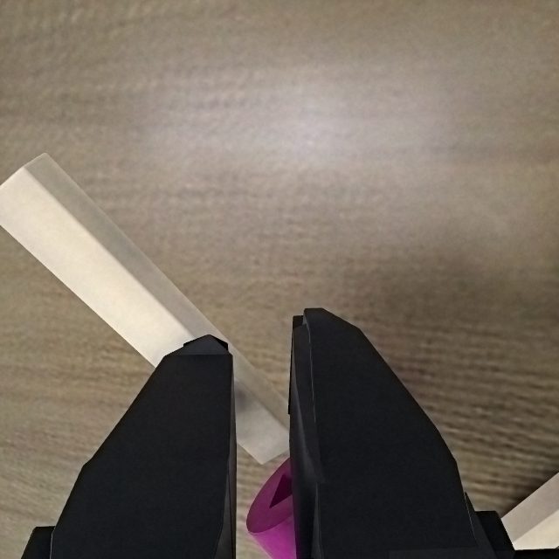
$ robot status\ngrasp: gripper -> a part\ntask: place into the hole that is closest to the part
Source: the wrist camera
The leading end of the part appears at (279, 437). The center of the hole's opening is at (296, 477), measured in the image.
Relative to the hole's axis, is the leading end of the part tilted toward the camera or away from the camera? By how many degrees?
21° away
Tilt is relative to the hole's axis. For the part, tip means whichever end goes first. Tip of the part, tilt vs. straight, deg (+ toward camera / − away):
-21°
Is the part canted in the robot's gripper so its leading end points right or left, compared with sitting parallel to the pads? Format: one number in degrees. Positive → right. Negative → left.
37
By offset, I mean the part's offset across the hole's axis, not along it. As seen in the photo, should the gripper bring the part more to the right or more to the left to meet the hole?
It should bring it more to the left.
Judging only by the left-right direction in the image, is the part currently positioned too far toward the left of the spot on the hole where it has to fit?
No
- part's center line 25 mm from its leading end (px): (201, 360)
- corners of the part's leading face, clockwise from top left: (260, 431), (296, 409), (300, 444), (261, 466)
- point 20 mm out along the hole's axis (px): (232, 405)
